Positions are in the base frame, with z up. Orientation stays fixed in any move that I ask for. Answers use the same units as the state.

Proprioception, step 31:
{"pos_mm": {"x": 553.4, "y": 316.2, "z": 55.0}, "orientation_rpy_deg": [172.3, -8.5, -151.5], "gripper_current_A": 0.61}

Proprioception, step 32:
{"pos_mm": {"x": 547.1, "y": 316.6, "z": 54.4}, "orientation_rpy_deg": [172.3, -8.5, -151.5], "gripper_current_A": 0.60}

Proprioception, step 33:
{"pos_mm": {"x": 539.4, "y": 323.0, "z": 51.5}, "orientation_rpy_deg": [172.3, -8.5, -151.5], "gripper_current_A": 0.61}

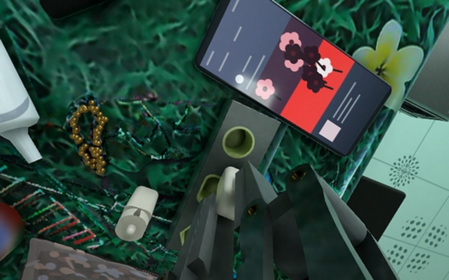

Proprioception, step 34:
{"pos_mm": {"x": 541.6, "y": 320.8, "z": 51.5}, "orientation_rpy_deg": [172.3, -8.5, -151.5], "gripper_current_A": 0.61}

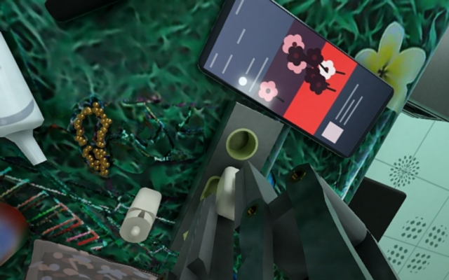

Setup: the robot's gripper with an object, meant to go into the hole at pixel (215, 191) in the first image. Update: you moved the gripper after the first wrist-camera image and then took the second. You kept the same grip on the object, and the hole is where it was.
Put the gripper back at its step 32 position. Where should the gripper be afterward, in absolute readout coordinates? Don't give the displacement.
{"x": 547.1, "y": 316.6, "z": 54.4}
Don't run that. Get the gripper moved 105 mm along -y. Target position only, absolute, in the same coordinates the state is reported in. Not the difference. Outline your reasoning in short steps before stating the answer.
Now at {"x": 541.6, "y": 320.8, "z": 51.5}
Move by {"x": 0.0, "y": -105.0, "z": 0.0}
x: 541.6 + 0.0 = 541.6
y: 320.8 - 105.0 = 215.8
z: 51.5 + 0.0 = 51.5
So: {"x": 541.6, "y": 215.8, "z": 51.5}
